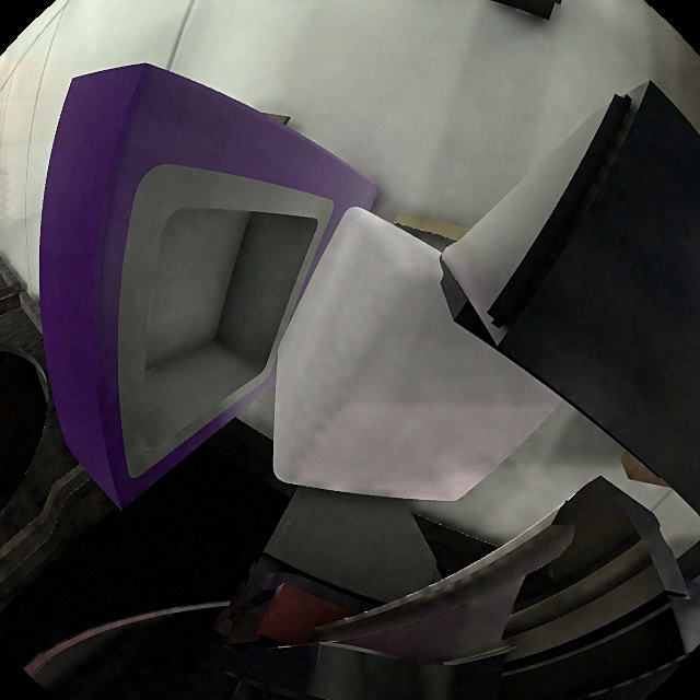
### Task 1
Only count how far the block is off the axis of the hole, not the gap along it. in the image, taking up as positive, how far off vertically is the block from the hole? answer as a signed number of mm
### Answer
+12.0 mm

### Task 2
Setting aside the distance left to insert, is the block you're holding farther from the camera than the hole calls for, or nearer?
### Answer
Farther

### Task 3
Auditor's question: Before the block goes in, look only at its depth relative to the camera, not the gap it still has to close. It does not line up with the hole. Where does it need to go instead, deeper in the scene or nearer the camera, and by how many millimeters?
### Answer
Nearer the camera, 1.8 mm

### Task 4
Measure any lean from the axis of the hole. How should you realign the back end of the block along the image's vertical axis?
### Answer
Tilt it down

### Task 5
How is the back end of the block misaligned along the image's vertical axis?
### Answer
Tilted up

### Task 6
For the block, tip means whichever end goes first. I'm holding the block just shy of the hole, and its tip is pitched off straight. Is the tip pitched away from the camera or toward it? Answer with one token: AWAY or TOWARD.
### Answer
TOWARD
